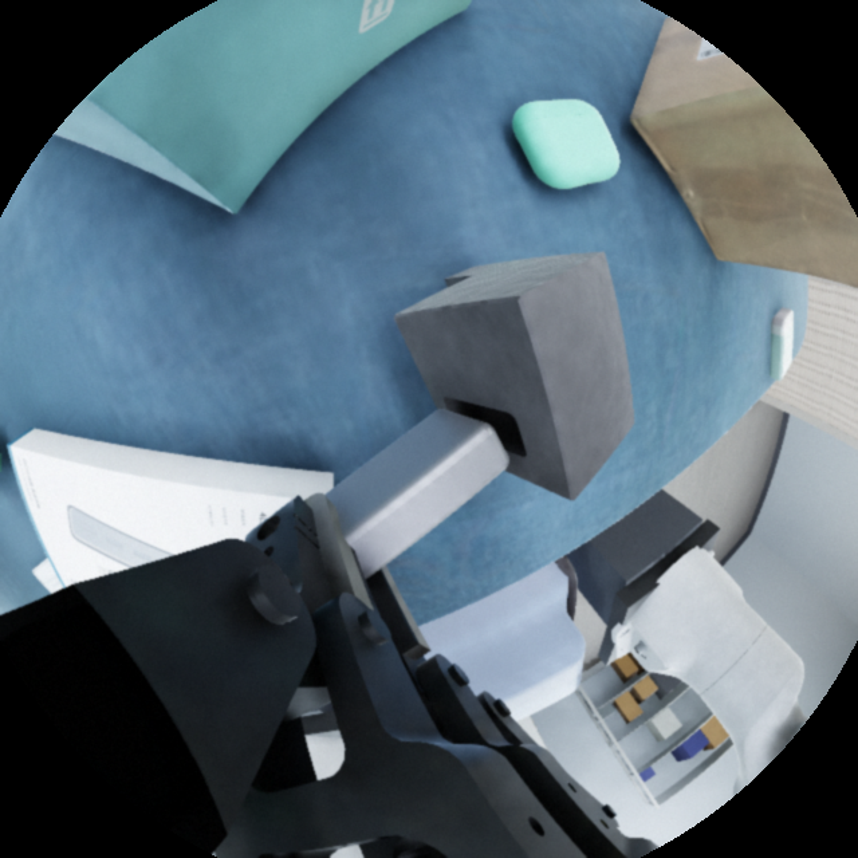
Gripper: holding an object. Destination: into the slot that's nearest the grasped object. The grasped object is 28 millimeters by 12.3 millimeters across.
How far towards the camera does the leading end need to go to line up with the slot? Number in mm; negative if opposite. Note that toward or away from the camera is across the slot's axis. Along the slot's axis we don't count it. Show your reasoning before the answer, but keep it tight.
Leading end at [474, 431], slot at [481, 424]
Gap along the axis ≈ 2.9 mm
Pushed straight in, it lands at [482, 424]
Its miss has a component of 0.2 px closer to the camera
Scale that way ≈ 1.73 px/mm
Offset = 0.2 / 1.73 = 0.1 mm
=> -0.1
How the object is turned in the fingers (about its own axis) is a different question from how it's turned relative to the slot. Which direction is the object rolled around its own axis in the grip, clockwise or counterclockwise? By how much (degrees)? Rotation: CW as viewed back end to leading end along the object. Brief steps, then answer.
Across its leading end, its midline runs from [463, 412] to [484, 449]
Square in the fingers, that would run from [464, 412] to [482, 448]
So it's rolled about 7° counterclockwise
=> 7 degrees counterclockwise
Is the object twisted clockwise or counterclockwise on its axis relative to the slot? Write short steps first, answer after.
Across its leading end, its midline runs from [463, 412] to [484, 449]
Matched to the slot, that would run from [464, 412] to [482, 448]
So it's rolled about 7° counterclockwise
=> Counterclockwise
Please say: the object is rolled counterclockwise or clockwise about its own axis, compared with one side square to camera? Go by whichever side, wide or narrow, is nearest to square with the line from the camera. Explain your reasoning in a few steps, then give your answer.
Across its leading end, its midline runs from [463, 412] to [484, 449]
Square to the camera, that would run from [459, 412] to [488, 449]
So it's rolled about 27° clockwise
=> Clockwise
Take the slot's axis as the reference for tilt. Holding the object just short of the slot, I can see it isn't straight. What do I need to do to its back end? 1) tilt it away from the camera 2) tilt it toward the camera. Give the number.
2
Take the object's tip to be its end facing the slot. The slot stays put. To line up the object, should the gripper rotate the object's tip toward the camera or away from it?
Rotate the tip 8° away from the camera.
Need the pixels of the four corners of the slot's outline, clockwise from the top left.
[441, 395], [514, 414], [528, 459], [457, 432]
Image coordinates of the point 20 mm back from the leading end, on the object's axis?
[411, 480]
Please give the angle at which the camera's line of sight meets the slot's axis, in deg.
63
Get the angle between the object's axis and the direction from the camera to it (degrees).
73
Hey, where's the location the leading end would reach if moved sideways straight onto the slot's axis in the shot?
[473, 430]
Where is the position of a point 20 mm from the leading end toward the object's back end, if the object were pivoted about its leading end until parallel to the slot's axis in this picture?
[413, 479]
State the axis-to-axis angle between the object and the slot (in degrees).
8
